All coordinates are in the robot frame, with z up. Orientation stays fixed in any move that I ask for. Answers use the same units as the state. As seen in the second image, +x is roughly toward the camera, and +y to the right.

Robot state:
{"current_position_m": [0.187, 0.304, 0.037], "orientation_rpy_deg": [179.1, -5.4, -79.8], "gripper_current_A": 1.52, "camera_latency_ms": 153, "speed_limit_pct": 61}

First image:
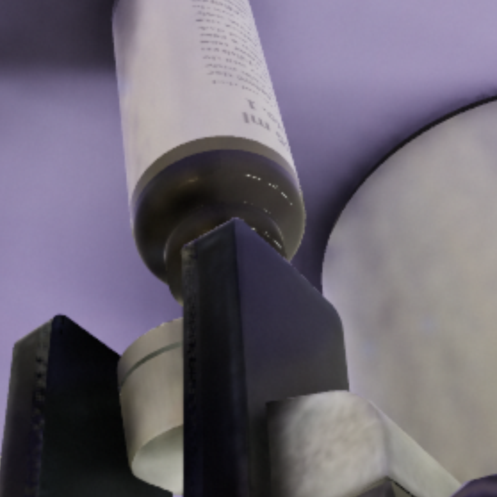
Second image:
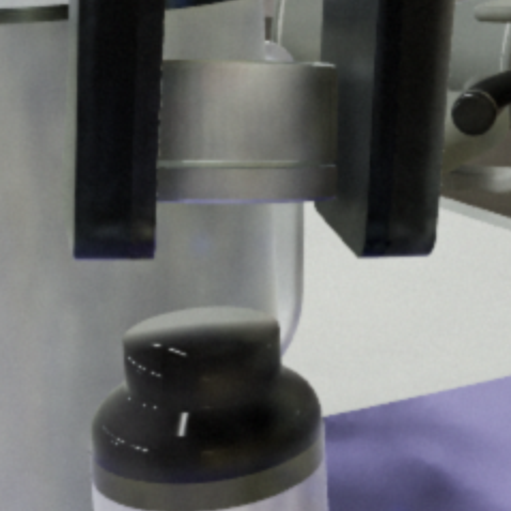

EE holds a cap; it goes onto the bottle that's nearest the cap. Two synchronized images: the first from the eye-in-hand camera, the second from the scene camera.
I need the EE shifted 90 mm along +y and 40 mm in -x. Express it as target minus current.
[-0.040, 0.090, 0.000]
